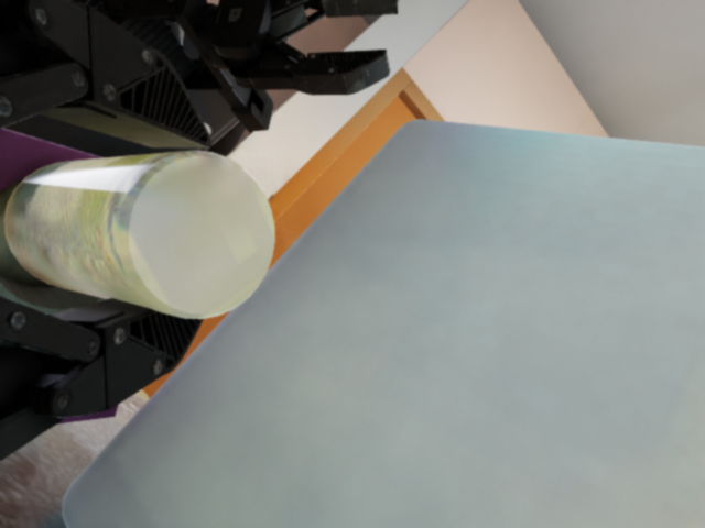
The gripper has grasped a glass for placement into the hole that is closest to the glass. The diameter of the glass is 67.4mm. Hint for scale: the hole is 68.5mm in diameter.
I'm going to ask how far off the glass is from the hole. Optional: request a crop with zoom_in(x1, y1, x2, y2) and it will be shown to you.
zoom_in(0, 20, 440, 460)
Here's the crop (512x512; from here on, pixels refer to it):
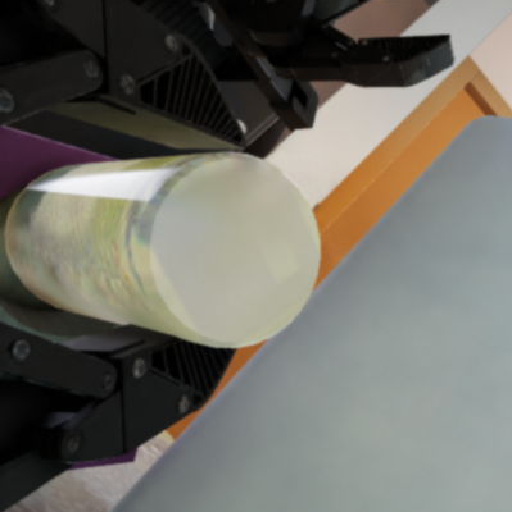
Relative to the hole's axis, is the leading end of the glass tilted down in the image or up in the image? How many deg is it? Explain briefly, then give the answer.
Leading end at [99, 240]
50 mm back along its center line: [140, 243]
If it were straight, that would be at [140, 268]
The difference has a component of 23.4 px up in the image
At about 2.49 px/mm, that's 23.4 / 2.49 = 9.4 mm
Its tail end leans asin(9.4 / 50) = 11° that way, so its leading end points down in the image
Final answer: down, 11°
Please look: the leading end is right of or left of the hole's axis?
right
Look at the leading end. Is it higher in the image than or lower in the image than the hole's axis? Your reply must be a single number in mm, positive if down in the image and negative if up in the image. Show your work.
Leading end at [99, 240], hole at [83, 266]
Gap along the axis ≈ 6.9 mm
Pushed straight in, it lands at [94, 237]
Its miss has a component of 26.2 px up in the image
Scale that way ≈ 2.12 px/mm
Offset = 26.2 / 2.12 = 12.4 mm
Final answer: -12.4
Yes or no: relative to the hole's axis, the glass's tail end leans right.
yes
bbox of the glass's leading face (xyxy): [4, 164, 175, 314]
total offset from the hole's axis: 14.4 mm
